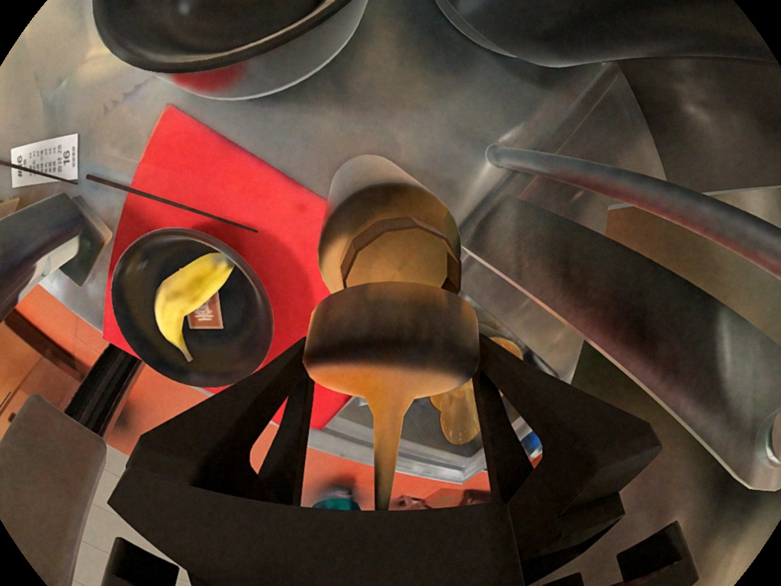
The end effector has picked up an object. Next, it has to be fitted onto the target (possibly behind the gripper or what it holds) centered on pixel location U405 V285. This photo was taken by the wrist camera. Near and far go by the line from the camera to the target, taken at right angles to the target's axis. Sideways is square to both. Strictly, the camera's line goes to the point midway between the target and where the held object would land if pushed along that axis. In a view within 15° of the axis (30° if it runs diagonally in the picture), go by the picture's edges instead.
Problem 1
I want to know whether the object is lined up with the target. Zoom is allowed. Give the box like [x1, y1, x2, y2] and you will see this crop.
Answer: [160, 126, 620, 586]
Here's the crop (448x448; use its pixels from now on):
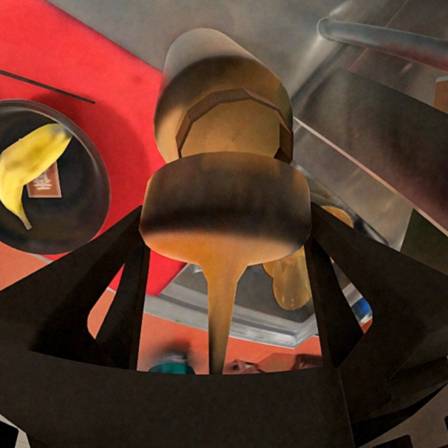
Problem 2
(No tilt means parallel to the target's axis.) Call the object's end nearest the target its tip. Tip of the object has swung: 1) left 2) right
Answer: 2
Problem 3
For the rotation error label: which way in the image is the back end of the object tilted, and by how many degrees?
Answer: Left, 20.4°
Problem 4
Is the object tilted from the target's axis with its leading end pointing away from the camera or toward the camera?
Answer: Toward
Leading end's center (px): (228, 199)
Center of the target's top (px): (238, 155)
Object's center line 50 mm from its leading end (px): (228, 336)
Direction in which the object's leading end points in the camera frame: [0.00, -0.83, 0.56]
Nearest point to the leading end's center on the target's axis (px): (257, 187)
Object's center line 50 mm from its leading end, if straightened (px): (270, 307)
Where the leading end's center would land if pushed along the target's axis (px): (214, 165)
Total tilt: 29.9°
